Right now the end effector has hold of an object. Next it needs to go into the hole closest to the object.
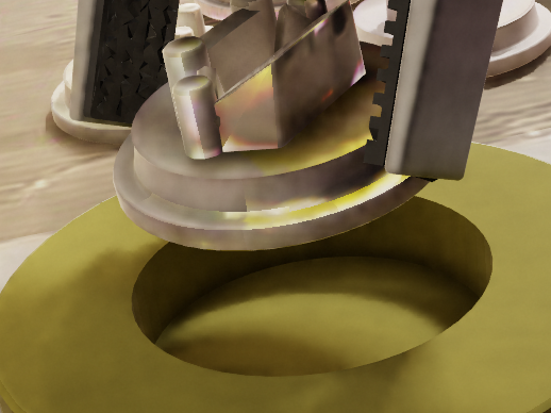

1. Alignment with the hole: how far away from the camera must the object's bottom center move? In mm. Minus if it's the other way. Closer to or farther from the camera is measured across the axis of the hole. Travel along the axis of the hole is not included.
-12
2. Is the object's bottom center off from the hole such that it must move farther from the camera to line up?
no
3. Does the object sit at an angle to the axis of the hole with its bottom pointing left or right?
right
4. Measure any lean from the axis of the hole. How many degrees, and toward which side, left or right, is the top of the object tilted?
3 degrees, left
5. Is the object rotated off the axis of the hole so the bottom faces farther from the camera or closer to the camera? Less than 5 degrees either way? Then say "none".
none
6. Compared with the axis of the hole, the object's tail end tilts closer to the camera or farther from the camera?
closer
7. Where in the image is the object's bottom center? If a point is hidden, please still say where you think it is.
(284, 156)
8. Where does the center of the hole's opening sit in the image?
(310, 271)
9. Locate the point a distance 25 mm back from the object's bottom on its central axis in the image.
(259, 40)
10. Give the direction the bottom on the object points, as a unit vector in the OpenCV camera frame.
[0.18, 0.80, 0.58]
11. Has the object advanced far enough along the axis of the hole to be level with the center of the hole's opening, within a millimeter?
no
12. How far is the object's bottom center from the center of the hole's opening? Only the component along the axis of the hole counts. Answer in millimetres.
20 mm
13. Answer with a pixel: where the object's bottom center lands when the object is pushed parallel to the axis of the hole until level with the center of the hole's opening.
(296, 243)
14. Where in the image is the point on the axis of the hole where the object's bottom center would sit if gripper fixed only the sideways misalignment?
(297, 182)
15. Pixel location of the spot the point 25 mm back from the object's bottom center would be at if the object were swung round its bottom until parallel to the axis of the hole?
(266, 36)
